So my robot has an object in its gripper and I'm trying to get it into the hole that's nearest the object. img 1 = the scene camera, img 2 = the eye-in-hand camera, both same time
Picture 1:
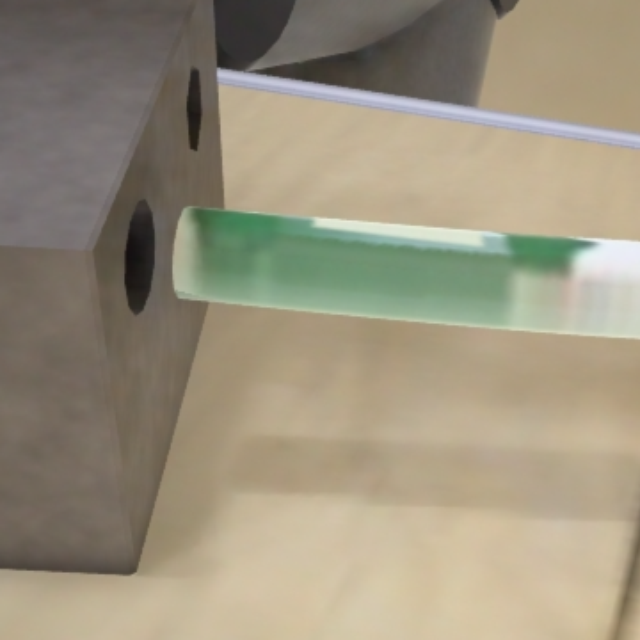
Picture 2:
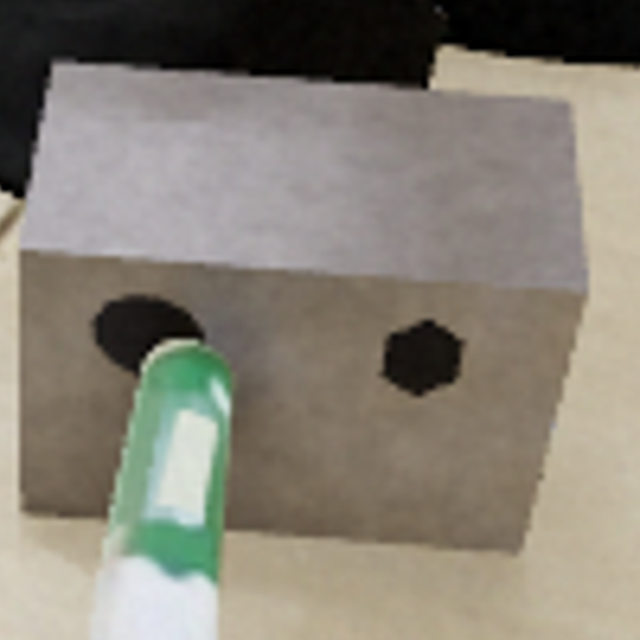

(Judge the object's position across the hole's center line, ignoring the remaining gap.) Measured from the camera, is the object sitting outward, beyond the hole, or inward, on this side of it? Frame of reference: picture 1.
Outward

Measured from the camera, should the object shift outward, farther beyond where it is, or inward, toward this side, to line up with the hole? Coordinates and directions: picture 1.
Inward

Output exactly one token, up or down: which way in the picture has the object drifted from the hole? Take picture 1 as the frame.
up
